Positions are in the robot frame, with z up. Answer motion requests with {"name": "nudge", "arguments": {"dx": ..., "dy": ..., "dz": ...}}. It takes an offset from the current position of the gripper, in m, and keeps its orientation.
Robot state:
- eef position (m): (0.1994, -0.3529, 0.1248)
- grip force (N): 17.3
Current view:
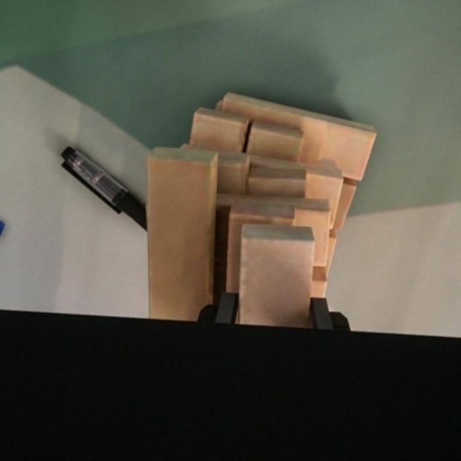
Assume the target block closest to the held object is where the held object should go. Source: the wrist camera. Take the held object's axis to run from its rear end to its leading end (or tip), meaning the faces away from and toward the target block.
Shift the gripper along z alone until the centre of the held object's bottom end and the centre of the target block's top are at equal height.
{"name": "nudge", "arguments": {"dx": 0.0000, "dy": 0.0000, "dz": -0.0103}}
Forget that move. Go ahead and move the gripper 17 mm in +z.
{"name": "nudge", "arguments": {"dx": 0.0000, "dy": 0.0000, "dz": 0.0170}}
